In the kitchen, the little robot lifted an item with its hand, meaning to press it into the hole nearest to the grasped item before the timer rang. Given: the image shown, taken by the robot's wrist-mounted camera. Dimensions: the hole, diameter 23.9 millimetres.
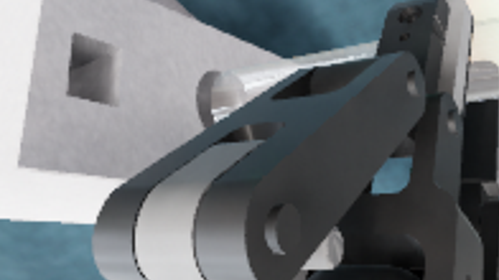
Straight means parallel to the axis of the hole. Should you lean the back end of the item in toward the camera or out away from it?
away
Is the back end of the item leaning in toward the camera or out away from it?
toward
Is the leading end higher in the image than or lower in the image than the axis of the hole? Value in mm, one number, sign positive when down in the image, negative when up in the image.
-0.1
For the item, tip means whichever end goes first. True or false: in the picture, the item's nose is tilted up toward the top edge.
True
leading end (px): (229, 102)
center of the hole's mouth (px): (220, 106)
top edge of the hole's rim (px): (210, 70)
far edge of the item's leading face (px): (247, 96)
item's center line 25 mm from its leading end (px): (293, 91)
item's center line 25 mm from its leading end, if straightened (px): (292, 79)
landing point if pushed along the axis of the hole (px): (220, 105)
